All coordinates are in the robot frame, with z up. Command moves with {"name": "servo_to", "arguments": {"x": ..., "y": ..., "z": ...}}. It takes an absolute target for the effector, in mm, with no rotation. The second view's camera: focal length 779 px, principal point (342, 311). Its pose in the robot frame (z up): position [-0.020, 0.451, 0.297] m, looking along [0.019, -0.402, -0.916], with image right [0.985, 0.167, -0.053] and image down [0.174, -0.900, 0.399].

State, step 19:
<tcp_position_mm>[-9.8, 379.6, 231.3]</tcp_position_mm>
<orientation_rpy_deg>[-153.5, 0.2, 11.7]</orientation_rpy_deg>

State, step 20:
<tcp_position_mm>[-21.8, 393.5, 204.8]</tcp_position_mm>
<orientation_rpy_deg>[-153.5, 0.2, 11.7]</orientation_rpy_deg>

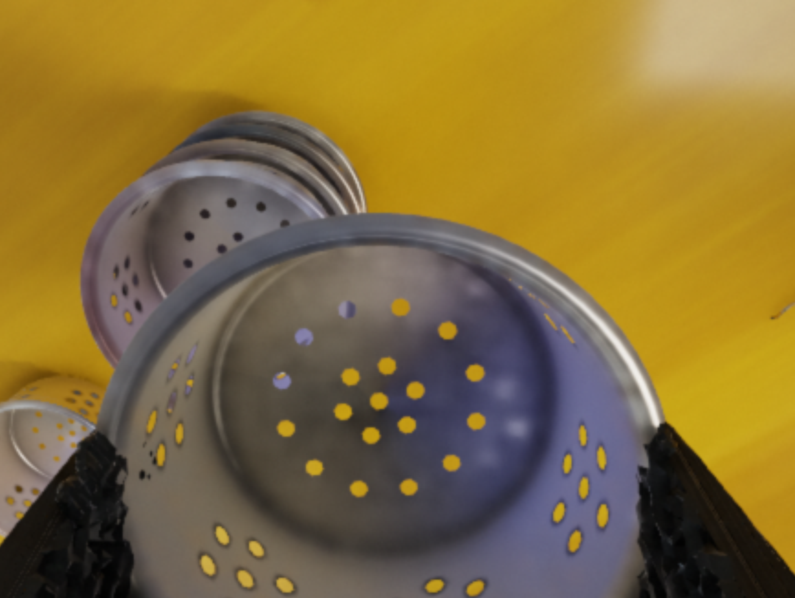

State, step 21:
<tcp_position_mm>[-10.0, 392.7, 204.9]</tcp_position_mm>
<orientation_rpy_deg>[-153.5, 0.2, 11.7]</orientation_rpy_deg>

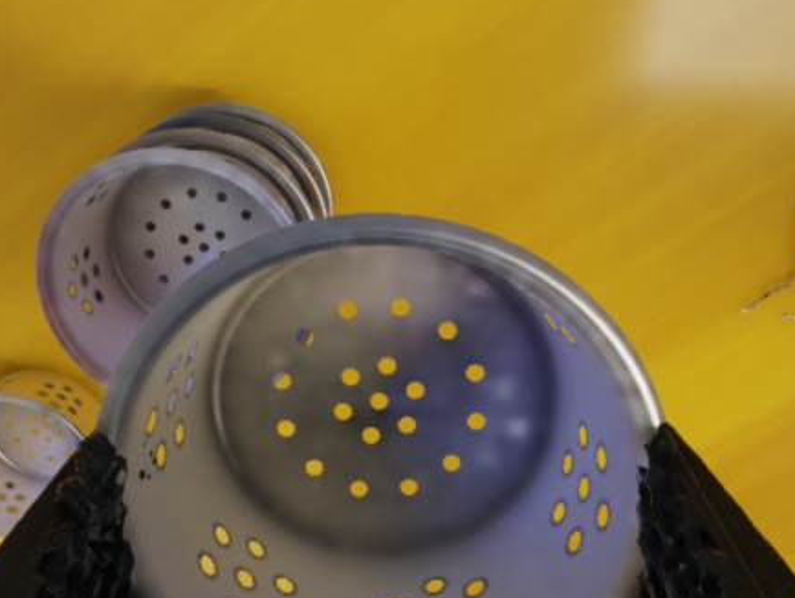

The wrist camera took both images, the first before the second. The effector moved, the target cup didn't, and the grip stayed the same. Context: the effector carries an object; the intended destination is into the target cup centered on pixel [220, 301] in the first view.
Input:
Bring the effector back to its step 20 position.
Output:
{"name": "servo_to", "arguments": {"x": -21.8, "y": 393.5, "z": 204.8}}
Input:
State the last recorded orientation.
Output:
[-153.5, 0.2, 11.7]
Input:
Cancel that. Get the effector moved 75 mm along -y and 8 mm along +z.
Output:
{"name": "servo_to", "arguments": {"x": -10.0, "y": 317.7, "z": 212.9}}
